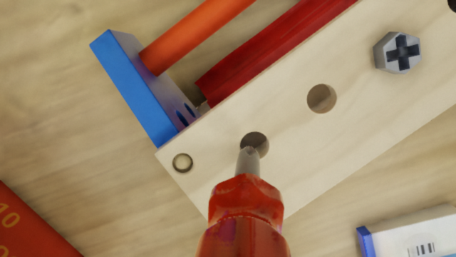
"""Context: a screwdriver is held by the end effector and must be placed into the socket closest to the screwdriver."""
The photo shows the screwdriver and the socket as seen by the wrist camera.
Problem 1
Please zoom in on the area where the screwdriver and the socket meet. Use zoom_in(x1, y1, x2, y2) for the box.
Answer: zoom_in(200, 100, 300, 200)
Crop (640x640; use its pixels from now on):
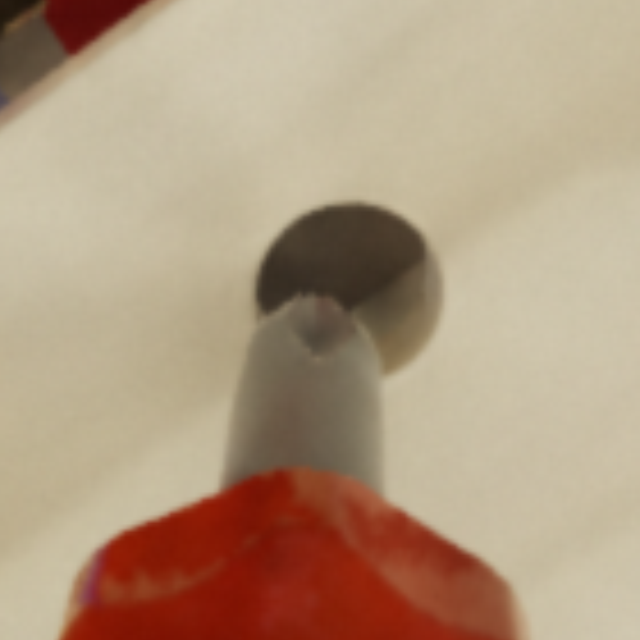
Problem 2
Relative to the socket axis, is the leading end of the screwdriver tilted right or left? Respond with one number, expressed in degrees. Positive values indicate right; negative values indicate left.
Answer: 7
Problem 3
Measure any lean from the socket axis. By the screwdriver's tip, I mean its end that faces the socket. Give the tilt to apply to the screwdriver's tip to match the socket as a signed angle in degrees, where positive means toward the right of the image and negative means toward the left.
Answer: -7°
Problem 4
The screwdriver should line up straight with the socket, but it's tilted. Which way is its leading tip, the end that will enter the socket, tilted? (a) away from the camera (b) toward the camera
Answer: b
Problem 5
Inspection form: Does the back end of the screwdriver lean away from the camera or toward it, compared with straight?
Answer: The back end leans 3° away from the camera.
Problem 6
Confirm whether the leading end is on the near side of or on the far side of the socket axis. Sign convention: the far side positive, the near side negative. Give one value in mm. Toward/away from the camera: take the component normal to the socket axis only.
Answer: -1.9
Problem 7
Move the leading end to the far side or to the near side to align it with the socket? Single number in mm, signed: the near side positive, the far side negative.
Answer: -1.9
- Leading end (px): (312, 317)
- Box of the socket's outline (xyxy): [256, 204, 442, 383]
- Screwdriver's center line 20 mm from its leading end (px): (306, 427)
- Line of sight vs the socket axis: 16 degrees
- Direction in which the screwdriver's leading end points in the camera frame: [0.08, -0.30, 0.95]
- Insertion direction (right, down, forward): [-0.03, -0.21, 0.98]
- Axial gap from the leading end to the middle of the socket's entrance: 8.9 mm
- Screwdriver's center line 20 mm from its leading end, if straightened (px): (338, 401)
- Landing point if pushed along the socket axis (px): (302, 287)
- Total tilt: 8 degrees
